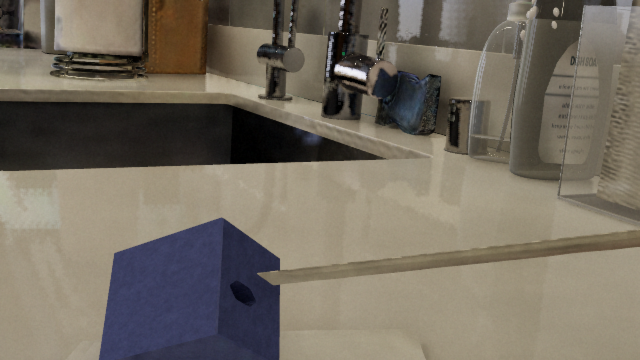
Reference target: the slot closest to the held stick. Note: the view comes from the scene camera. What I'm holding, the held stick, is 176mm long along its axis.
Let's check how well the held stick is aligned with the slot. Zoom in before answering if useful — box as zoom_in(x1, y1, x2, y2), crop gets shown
zoom_in(200, 200, 360, 360)
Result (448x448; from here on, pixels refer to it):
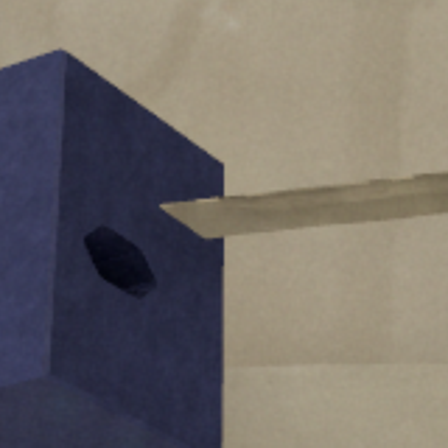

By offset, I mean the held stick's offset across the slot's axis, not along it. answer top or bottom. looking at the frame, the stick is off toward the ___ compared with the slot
top

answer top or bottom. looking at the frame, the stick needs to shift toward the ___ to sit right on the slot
bottom

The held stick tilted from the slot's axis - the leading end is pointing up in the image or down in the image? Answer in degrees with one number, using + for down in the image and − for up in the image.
-8

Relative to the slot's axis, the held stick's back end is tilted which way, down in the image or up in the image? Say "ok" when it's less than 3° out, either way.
down
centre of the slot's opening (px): (121, 262)
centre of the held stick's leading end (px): (182, 222)
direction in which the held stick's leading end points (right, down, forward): [-0.88, 0.15, 0.45]
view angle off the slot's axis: 58°
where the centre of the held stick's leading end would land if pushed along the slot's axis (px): (112, 242)
